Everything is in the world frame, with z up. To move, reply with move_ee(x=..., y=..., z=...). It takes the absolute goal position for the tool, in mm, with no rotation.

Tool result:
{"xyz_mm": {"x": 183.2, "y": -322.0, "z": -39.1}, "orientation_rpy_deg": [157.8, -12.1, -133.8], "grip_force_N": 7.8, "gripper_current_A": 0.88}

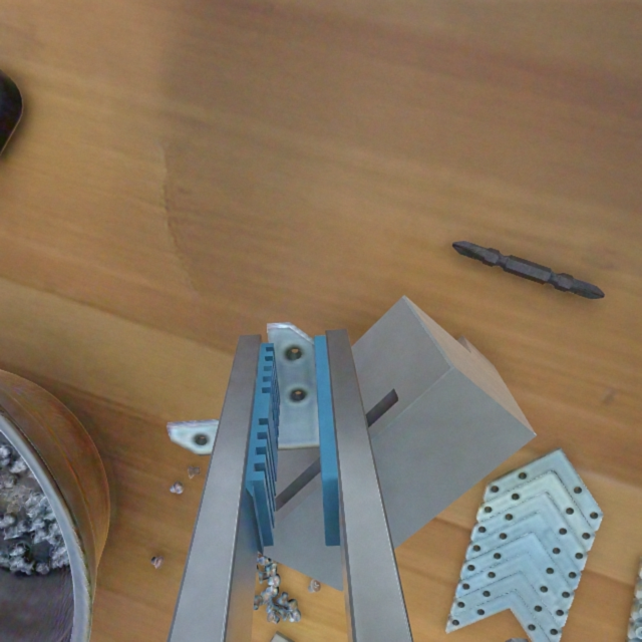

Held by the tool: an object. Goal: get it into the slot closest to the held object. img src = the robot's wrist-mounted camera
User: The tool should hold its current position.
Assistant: move_ee(x=183.2, y=-322.0, z=-39.1)
